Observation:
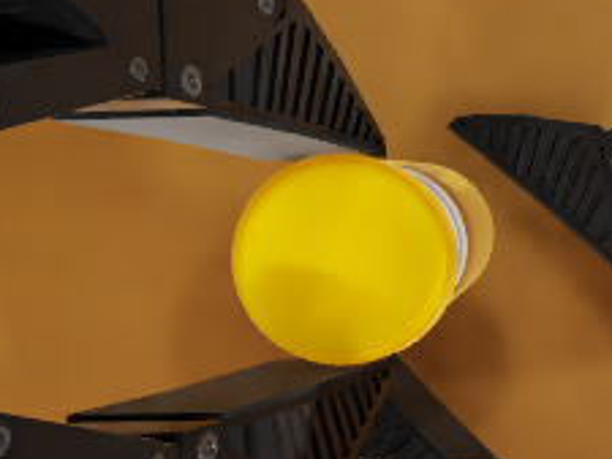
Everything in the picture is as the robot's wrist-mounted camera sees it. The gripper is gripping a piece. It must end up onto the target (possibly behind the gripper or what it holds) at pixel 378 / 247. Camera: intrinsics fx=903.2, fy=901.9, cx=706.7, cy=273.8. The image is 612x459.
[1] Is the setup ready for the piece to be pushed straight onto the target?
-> Not yet. Tilt the piece's back end 4° right and 5° toward the bottom of the picture, pivoting on its leading end. Shift the piece 1.7 mm right and 1.6 mm toward the top of the picture. Then guide it straight on.
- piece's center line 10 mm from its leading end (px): (341, 259)
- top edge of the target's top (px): (375, 164)
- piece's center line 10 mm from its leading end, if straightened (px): (345, 263)
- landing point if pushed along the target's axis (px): (371, 254)
